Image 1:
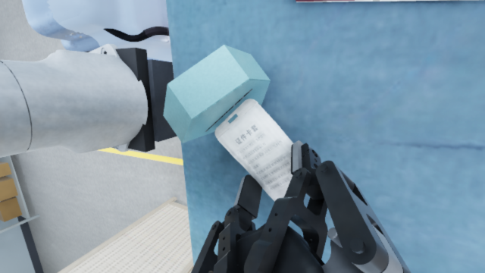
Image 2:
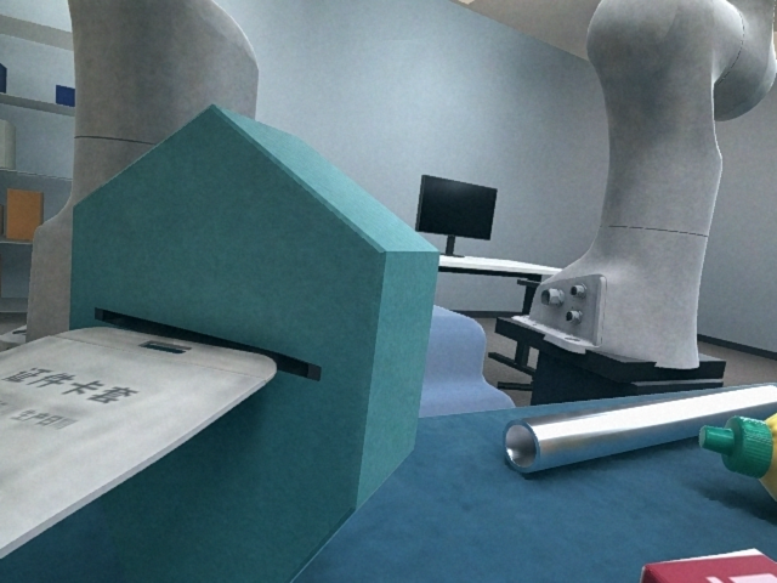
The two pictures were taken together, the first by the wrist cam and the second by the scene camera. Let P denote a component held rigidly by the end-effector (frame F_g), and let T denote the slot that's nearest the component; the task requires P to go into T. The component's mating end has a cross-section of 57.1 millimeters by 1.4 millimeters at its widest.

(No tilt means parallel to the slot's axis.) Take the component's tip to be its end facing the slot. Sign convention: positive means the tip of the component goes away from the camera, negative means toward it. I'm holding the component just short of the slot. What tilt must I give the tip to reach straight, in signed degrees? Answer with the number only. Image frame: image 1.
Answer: 8
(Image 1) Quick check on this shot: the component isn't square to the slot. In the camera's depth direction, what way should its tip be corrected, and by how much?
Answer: Away from the camera, 8°
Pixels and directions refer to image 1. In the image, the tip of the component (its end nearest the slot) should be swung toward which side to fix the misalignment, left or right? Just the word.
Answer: right
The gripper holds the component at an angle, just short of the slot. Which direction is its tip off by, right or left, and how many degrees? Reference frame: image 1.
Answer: Left, 7 degrees
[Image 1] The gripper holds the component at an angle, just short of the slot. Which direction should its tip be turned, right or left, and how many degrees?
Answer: Right, 7 degrees
